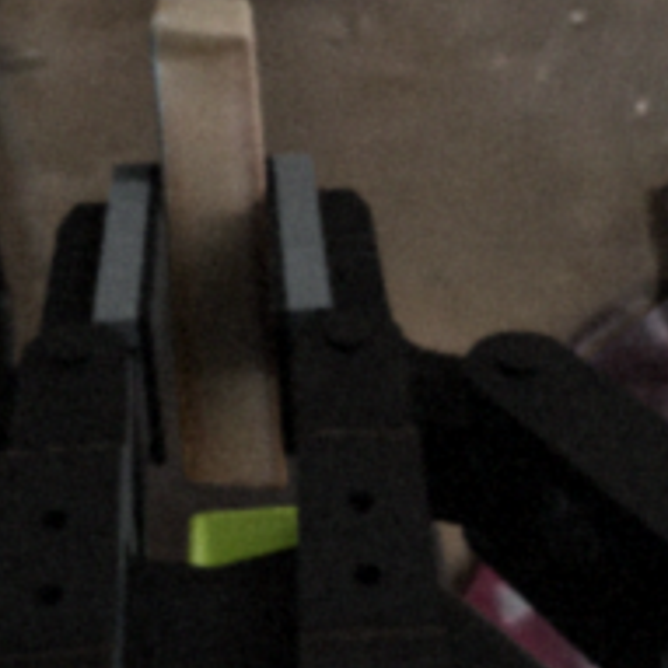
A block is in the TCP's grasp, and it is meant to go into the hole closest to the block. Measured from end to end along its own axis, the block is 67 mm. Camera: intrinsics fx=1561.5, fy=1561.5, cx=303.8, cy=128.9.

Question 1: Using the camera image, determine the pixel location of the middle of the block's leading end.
[237, 459]
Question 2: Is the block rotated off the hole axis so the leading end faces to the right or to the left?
left
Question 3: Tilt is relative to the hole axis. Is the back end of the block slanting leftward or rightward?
It slants rightward.
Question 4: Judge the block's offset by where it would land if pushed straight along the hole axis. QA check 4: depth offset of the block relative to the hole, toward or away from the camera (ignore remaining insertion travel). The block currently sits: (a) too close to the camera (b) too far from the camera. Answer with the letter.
b
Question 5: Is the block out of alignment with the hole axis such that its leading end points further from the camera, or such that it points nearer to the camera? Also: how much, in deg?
further, 1°
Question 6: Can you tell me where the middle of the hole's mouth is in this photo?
[260, 558]
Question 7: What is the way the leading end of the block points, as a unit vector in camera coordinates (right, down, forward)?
[0.04, 0.95, 0.32]
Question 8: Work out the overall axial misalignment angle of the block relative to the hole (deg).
6°
